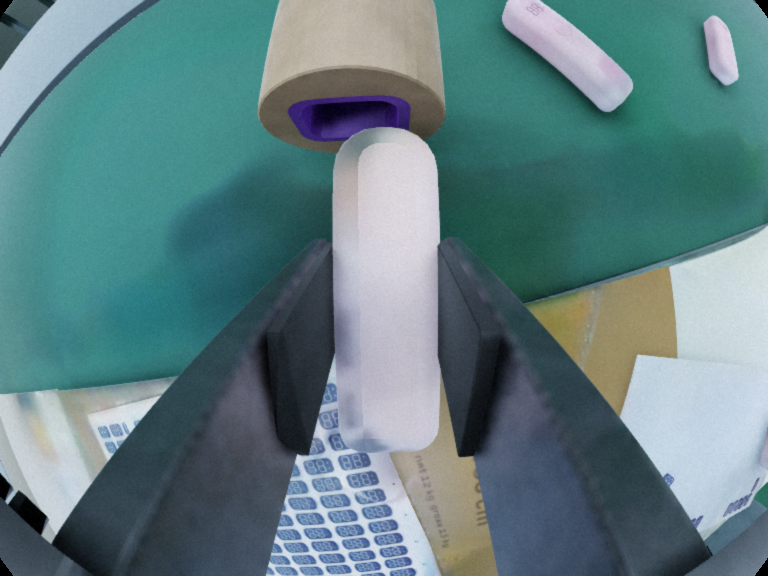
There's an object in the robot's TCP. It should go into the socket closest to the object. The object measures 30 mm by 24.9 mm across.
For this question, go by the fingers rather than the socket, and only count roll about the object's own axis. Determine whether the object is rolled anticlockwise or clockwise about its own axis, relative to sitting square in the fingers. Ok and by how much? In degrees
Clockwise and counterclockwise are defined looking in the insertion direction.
Clockwise, 4°
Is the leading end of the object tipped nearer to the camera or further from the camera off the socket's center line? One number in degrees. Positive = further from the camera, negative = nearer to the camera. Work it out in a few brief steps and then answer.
If it were straight, the object would be seen about 65° from end-on
It's seen about 65° from end-on
Its rear end leans 65 - 65 = 0°
Final answer: 0
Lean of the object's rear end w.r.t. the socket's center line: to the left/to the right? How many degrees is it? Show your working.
Leading end at [384, 137]
50 mm back along its center line: [386, 296]
If it were straight, that would be at [384, 296]
The difference has a component of 2.0 px to the right
At about 3.37 px/mm, that's 2.0 / 3.37 = 0.6 mm
Its rear end leans asin(0.6 / 50) = 1° that way, so its leading end points to the left
Final answer: Right, 1°
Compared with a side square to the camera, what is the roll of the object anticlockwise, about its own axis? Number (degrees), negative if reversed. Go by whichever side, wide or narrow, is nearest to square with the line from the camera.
-3
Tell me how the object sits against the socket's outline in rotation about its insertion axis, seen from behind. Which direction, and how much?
Clockwise, 4 degrees
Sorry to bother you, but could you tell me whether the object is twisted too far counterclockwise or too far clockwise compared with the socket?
Clockwise
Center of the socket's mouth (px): [351, 121]
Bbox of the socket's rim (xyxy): [301, 101, 398, 138]
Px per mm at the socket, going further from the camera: 1.4
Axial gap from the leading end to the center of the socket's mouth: 7.1 mm
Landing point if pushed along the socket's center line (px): [384, 118]
